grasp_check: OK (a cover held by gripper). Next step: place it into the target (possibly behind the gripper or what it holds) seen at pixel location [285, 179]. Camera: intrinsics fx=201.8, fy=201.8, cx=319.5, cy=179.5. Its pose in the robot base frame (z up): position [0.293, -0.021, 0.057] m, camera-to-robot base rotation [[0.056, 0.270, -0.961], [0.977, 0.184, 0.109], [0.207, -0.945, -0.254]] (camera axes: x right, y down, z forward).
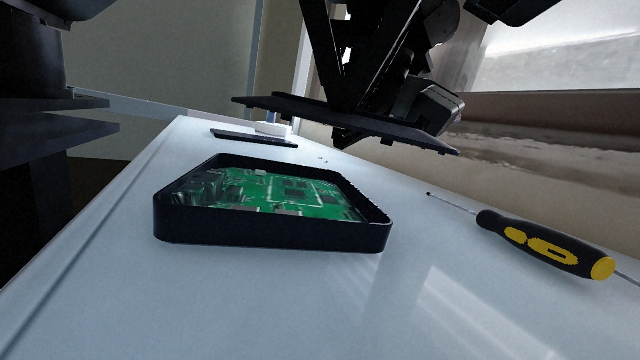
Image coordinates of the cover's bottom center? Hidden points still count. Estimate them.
(343, 131)
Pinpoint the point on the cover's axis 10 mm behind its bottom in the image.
(347, 116)
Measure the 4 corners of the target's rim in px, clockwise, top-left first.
(146, 201), (220, 152), (336, 170), (397, 225)
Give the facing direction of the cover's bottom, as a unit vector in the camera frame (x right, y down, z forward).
[-0.22, 0.93, 0.28]
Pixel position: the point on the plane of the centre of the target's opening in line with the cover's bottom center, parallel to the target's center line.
(330, 185)
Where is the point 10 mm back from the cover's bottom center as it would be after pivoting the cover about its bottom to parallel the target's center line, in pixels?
(347, 116)
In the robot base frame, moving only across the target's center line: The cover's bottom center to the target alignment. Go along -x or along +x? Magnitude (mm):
Can't tell exactly from this view: probably between 2.0 mm +x and 13.0 mm +x. A closer look or another angle would help.
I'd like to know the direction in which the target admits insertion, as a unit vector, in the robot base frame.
[0.00, 0.00, -1.00]
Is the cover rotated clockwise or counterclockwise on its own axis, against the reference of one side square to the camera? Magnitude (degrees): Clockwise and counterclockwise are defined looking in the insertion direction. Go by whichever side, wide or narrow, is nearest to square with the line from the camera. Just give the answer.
clockwise, 4°
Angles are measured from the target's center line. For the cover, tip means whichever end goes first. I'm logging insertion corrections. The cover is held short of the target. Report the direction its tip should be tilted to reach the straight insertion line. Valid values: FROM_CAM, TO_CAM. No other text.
TO_CAM
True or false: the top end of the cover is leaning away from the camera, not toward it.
False
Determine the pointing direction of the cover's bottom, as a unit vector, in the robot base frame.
[-0.03, -0.02, -1.00]
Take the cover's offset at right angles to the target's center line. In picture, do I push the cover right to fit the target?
No
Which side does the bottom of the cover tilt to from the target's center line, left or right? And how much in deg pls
left, 1°
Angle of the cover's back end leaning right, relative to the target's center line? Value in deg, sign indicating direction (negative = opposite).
1
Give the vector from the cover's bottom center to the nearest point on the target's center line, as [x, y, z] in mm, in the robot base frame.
[6.2, -32.6, 0.0]
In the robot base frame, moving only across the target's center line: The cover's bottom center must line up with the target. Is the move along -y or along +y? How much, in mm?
-y, 32.6 mm
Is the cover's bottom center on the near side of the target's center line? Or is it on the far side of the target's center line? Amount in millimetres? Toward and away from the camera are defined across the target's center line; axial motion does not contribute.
Unclear from this view: probably between 4.0 mm to the far side and 14.0 mm to the far side. A closer look or another angle would help.
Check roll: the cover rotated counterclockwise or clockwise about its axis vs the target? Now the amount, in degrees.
clockwise, 23°
